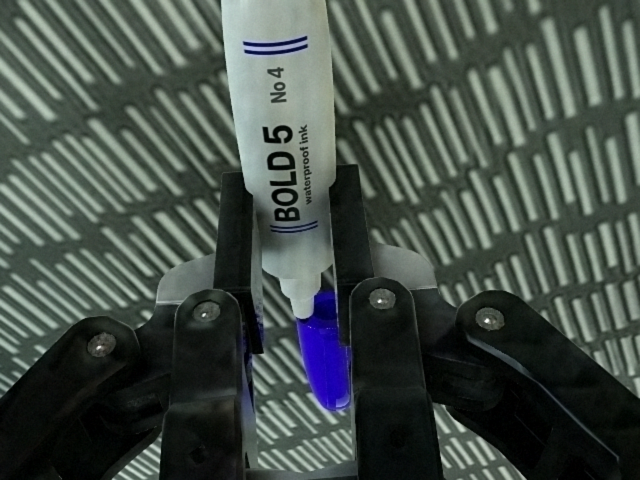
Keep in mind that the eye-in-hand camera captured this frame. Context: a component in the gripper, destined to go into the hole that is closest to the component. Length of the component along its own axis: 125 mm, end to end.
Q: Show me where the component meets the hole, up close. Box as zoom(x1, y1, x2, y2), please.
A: zoom(220, 210, 400, 390)
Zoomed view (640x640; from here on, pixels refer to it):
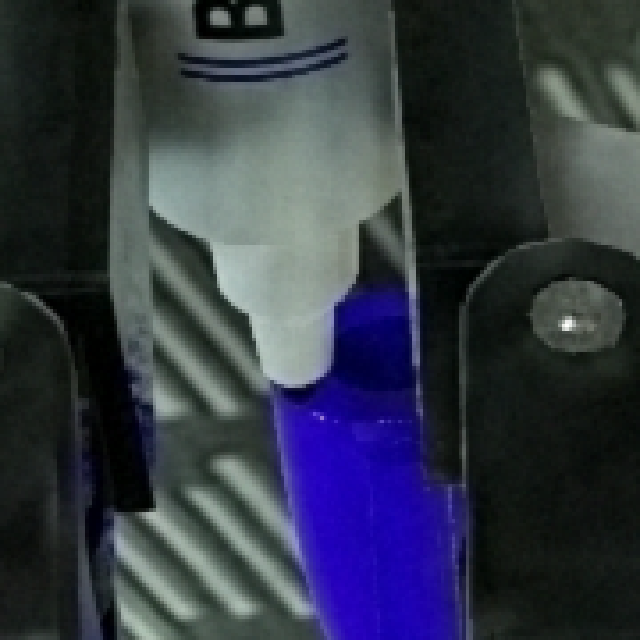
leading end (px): [301, 405]
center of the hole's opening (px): [392, 354]
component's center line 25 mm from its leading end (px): [285, 256]
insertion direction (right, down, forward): [0.06, 0.75, 0.66]
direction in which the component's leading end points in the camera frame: [0.03, 0.57, 0.82]
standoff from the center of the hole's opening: 3.9 mm
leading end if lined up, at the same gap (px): [390, 325]
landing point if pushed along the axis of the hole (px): [304, 434]

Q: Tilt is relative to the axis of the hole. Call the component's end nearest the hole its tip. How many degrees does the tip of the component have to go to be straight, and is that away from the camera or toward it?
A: 13°, toward the camera

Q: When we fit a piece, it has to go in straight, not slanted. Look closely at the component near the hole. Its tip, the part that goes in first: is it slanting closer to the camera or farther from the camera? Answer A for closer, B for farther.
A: B

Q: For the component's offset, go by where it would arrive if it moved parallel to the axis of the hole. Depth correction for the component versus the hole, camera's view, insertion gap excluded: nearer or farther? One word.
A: farther
